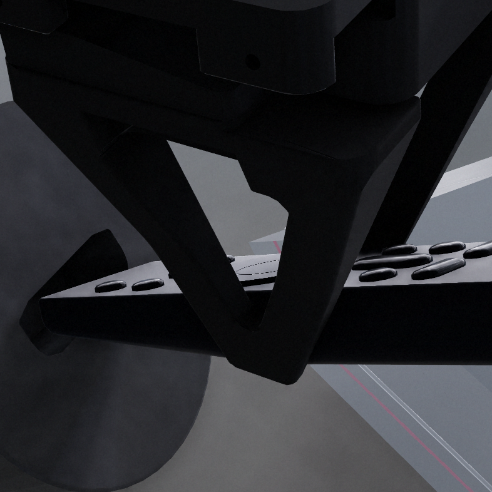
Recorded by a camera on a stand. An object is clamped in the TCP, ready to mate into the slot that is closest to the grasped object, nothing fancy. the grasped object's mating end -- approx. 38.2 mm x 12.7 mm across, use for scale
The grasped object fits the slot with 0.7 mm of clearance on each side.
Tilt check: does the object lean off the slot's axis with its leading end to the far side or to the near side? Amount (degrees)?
Far side, 3°

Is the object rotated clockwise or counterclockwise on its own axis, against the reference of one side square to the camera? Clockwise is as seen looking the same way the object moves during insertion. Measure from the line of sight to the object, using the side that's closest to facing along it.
Counterclockwise

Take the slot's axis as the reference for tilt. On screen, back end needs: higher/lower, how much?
Higher, 11°

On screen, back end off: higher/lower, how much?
Lower, 11°

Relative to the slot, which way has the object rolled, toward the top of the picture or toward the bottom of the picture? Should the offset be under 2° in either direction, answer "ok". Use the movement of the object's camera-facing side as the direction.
Up

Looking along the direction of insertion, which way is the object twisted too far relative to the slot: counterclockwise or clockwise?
clockwise

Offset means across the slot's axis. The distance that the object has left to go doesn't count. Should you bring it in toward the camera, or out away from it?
In toward the camera

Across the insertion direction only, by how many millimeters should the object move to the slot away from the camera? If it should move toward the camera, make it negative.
-1 mm

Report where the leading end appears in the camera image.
(99, 298)

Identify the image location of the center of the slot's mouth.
(77, 292)

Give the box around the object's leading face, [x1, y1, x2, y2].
[36, 261, 155, 334]

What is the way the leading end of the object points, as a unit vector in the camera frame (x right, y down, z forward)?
[-0.70, -0.01, 0.71]

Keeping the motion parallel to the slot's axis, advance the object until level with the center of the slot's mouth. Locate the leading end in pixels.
(84, 303)
